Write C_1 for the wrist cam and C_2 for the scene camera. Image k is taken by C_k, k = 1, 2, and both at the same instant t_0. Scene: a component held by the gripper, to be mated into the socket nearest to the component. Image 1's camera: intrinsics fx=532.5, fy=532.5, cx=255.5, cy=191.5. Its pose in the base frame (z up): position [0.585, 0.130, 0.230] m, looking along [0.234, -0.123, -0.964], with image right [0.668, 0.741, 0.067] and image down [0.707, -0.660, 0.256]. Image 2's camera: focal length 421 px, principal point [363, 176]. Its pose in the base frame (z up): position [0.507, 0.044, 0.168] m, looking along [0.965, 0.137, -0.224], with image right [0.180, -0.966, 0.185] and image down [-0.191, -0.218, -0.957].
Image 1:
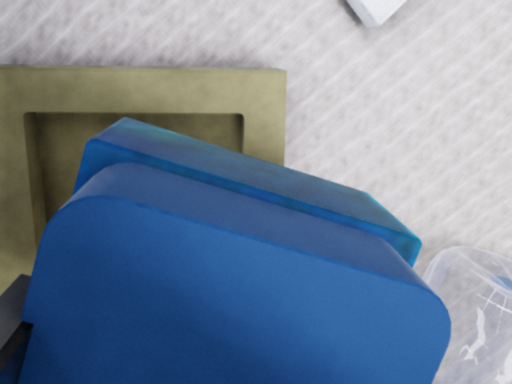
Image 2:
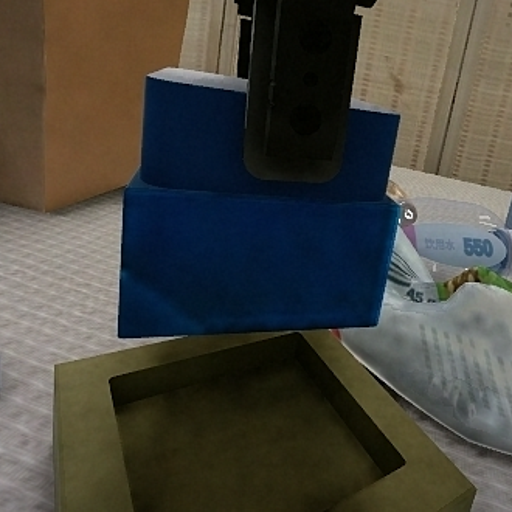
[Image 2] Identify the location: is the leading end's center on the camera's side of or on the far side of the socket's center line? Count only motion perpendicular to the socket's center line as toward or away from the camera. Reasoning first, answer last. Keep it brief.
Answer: Image 2: leading end at [251, 271], socket at [252, 419]
Image 1: leading end at [212, 274], socket at [139, 217]
Let g be the gap along the axis, d the offset away from image 2's camera, and s the offset to the right in image 2
s ≈ -6.6 mm
In image 2 it looks 40.8 mm out along the axis: 0.72 g + 0.7 d + 0.02 s = 40.8
In image 1 it looks 22.8 mm across the axis (right is positive): 1.0 d - 0.02 s = 22.8
Solving: g = 34.8 mm, d = 22.7 mm
So: Far side

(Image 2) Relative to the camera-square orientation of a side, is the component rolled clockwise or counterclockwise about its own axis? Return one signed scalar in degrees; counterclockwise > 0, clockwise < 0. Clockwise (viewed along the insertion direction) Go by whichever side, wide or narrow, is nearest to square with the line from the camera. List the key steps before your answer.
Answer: Across its leading end, its midline runs from [139, 271] to [346, 271]
Square to the camera, that would run from [142, 264] to [349, 277]
So it's rolled about 8° counterclockwise
So: 8

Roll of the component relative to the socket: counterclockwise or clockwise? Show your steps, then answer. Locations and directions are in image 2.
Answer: Across its leading end, its midline runs from [139, 271] to [346, 271]
Matched to the socket, that would run from [139, 288] to [335, 259]
So it's rolled about 18° clockwise
So: Clockwise

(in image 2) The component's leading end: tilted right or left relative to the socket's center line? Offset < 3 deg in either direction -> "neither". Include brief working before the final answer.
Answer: Leading end at [251, 271]
20 mm back along its center line: [258, 213]
If it were straight, that would be at [259, 213]
The difference has a component of 1.0 px left
At about 3.3 px/mm, that's 1.0 / 3.3 = 0.3 mm
Its back end leans asin(0.3 / 20) = 1° that way, so its leading end points right
So: neither
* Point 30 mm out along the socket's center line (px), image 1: [123, 251]
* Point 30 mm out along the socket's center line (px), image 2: [266, 328]
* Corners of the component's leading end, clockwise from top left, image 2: [153, 229], [324, 234], [379, 326], [115, 339]
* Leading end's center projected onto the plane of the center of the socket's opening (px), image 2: [238, 364]
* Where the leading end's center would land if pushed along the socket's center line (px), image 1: [213, 230]
